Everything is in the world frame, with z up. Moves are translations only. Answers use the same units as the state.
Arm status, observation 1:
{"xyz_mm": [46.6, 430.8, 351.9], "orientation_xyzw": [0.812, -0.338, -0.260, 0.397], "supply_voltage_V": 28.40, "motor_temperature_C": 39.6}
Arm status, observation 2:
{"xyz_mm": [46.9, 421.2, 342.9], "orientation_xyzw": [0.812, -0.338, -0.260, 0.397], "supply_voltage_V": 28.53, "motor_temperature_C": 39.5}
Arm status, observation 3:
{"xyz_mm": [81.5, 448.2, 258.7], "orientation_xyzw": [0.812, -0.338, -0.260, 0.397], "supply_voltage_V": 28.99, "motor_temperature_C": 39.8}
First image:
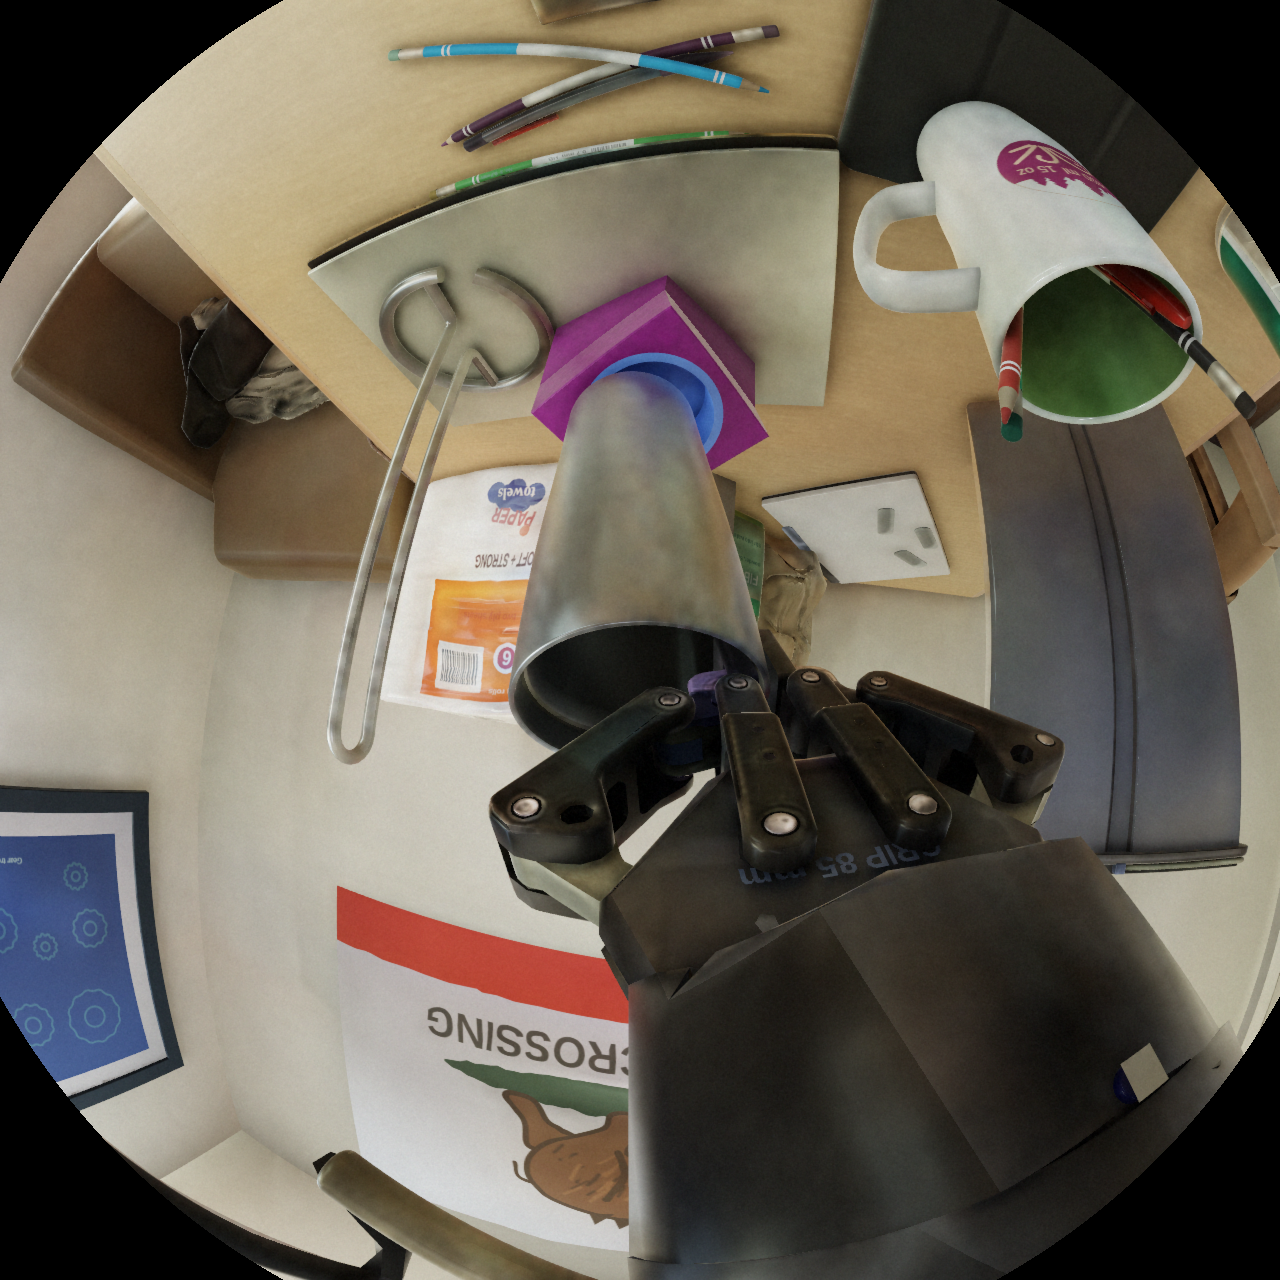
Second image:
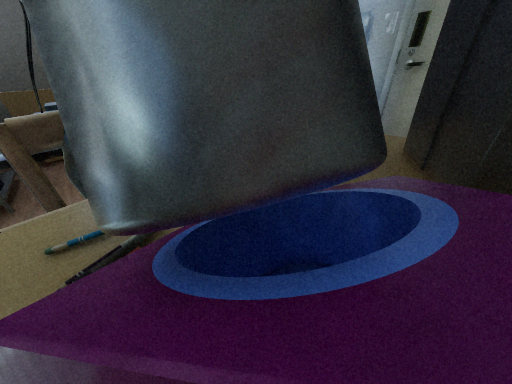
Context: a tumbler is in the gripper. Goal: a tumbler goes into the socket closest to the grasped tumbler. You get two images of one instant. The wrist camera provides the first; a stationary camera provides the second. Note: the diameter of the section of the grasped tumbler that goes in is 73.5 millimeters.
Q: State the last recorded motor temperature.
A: 39.8 C
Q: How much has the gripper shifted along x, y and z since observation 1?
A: [34.9, 17.4, -93.2]
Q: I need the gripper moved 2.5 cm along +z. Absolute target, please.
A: [81.5, 448.2, 283.7]
